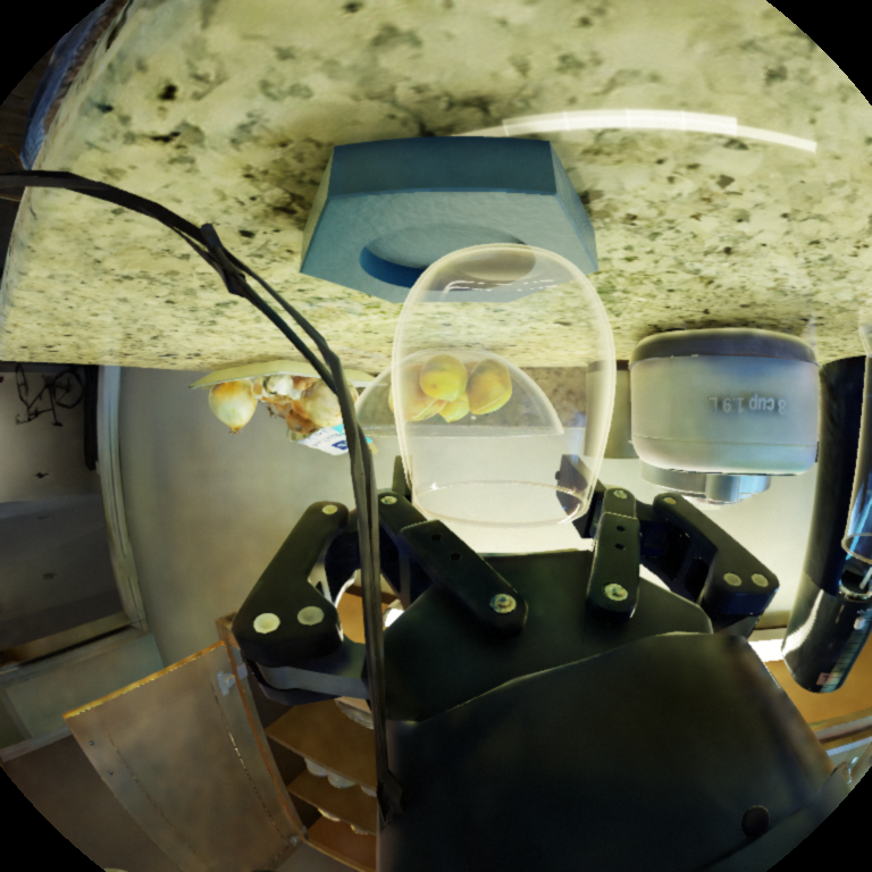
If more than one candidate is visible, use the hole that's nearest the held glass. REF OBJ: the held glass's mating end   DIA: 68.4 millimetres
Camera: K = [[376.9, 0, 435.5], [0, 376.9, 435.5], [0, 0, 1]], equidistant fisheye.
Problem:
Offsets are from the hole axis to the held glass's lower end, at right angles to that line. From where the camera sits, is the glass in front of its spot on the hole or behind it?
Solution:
in front
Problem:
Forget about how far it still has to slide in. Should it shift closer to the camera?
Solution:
No
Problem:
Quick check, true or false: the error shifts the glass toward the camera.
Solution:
True
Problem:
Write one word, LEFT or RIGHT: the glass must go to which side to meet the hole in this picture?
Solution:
LEFT
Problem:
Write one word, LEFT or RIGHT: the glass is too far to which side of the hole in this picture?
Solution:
RIGHT
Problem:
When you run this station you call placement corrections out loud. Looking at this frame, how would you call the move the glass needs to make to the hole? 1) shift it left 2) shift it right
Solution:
1
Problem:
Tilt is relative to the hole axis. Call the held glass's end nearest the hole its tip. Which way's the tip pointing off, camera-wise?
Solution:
Toward the camera.
